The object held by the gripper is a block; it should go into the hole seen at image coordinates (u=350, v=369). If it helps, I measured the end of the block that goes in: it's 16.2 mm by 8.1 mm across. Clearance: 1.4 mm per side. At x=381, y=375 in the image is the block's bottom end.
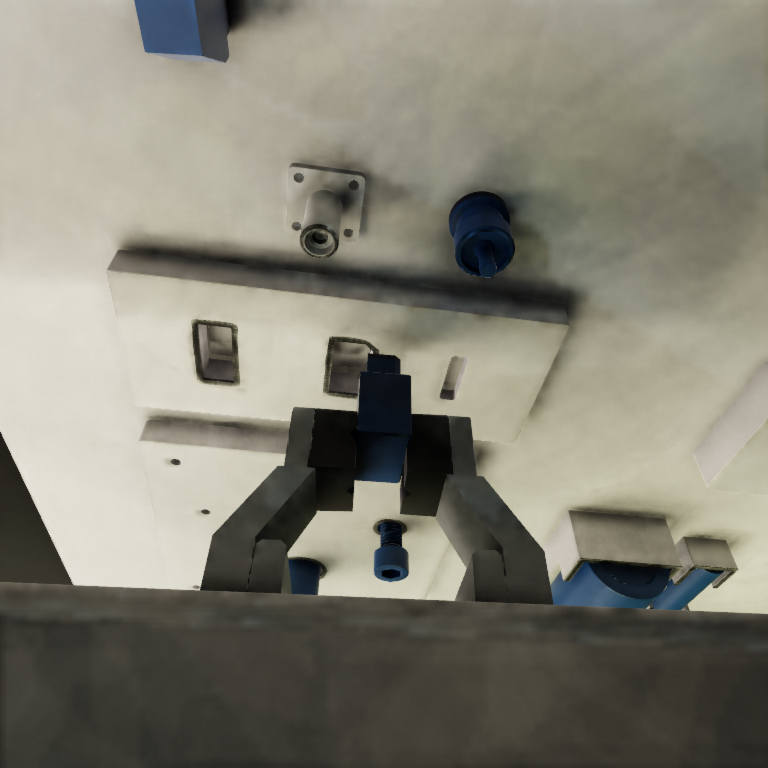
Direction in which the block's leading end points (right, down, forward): [0.02, -0.78, 0.62]
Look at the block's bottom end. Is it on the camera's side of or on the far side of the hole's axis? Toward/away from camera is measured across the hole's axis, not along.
Camera's side
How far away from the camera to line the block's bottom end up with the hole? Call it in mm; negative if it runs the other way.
+11
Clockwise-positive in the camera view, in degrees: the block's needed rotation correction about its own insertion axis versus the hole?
2°
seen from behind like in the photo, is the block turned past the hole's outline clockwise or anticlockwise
anticlockwise
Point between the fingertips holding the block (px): x=380, y=423
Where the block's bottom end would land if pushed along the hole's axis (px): x=381, y=342
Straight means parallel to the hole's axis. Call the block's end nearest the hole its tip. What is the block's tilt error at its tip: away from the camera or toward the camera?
The tip is off by 6° toward the camera.
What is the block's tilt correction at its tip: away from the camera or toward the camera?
The tip needs 6° away from the camera.
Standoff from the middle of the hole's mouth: 12 mm
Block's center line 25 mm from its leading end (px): x=378, y=461
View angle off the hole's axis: 44°
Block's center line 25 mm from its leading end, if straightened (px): x=379, y=454
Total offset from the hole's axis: 13 mm
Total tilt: 6°
